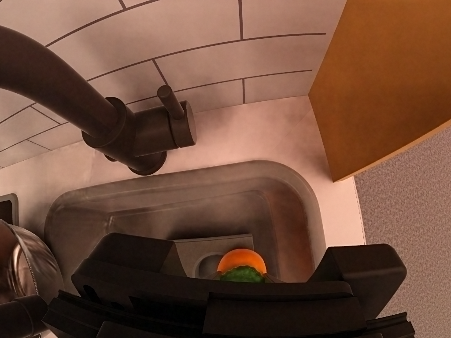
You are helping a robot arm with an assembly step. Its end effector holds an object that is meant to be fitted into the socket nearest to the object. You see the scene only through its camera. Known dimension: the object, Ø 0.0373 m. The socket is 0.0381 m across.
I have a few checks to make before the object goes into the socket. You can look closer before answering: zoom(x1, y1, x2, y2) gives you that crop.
zoom(160, 178, 320, 338)
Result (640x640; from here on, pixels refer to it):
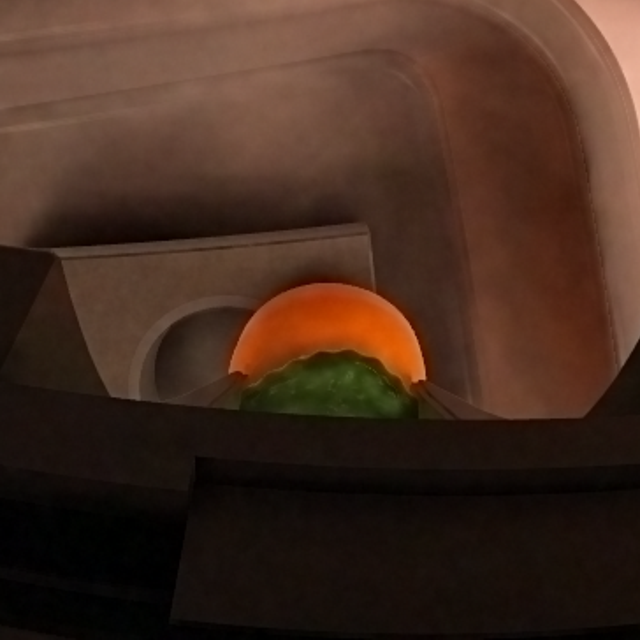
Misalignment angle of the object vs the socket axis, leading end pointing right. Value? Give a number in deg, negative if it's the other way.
0
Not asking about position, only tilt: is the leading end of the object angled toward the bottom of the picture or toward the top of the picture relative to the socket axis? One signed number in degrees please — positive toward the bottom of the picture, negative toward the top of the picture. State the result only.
-6
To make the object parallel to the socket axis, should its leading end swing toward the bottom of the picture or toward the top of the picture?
down
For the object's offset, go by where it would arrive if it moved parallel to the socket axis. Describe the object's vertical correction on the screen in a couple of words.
Move it down
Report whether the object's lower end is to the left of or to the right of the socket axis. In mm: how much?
right, 20.7 mm
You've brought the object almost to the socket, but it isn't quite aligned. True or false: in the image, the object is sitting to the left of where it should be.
False
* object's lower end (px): (328, 368)
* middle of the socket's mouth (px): (228, 394)
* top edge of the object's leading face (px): (328, 279)
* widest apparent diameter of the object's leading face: 185 px
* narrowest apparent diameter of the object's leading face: 169 px
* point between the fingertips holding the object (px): (323, 395)
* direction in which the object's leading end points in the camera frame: [0.09, 0.12, 0.99]
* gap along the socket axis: 7.0 mm
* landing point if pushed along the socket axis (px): (328, 361)
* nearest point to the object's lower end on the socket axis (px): (224, 401)
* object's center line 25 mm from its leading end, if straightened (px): (325, 397)
